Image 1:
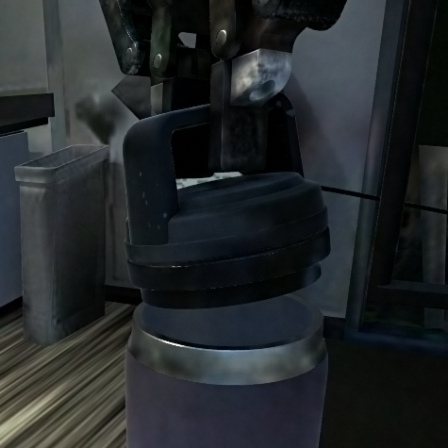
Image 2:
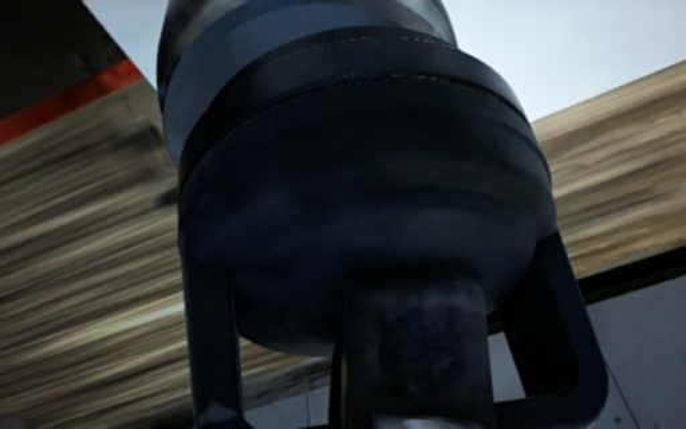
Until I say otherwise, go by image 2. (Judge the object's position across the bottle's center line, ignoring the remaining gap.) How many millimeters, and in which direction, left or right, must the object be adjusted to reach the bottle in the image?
6.9 mm, left

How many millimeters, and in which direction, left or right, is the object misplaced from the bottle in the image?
6.9 mm, right

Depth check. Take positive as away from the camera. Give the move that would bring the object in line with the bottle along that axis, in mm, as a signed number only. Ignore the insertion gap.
+5.4

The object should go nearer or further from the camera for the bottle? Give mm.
Further, 5.4 mm.

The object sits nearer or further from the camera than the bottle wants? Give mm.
Nearer, 5.4 mm.

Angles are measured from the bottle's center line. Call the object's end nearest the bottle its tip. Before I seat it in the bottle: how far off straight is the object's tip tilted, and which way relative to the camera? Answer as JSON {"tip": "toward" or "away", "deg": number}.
{"tip": "toward", "deg": 10}

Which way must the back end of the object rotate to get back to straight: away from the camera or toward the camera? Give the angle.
Toward the camera, 10°

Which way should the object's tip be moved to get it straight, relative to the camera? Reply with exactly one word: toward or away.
away
